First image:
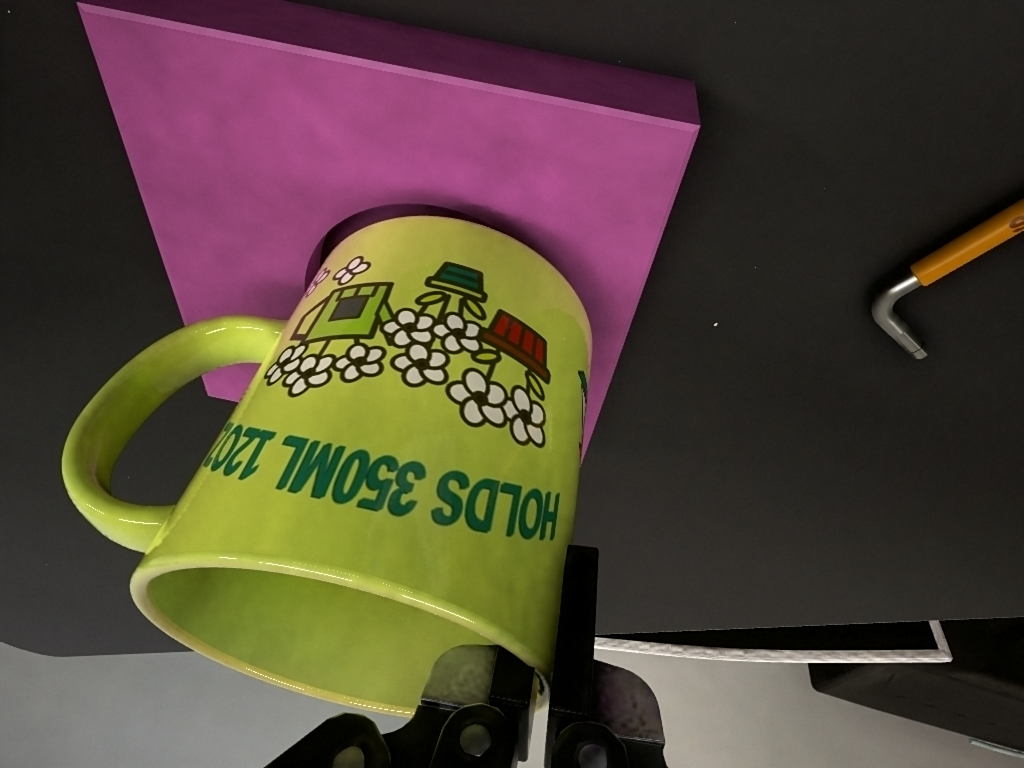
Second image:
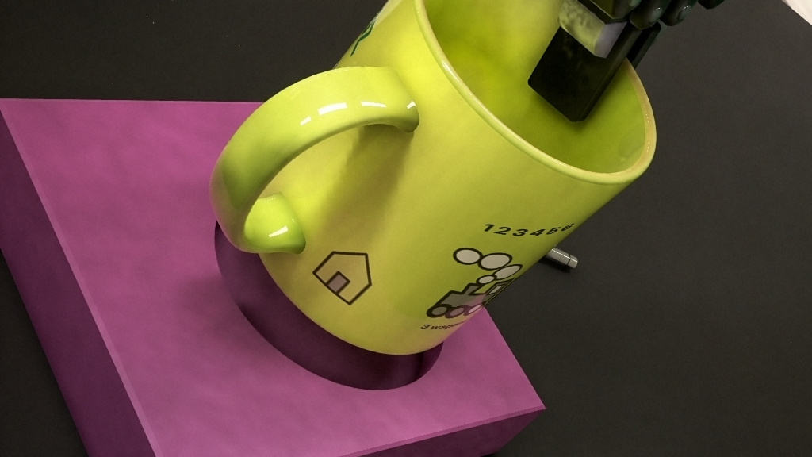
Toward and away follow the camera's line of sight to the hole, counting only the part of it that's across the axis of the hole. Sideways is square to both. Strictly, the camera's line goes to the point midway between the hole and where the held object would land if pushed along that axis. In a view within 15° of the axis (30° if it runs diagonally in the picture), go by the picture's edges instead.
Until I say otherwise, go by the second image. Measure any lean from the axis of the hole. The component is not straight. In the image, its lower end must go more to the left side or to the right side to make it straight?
right
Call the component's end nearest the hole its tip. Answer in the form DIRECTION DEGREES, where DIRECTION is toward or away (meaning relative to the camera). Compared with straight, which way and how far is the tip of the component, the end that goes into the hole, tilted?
away 2
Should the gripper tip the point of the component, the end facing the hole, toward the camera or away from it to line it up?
Toward the camera
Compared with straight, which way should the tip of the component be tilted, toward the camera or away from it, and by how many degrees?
Toward the camera, 2°
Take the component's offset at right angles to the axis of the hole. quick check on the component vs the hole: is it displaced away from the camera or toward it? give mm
away from the camera, 10 mm
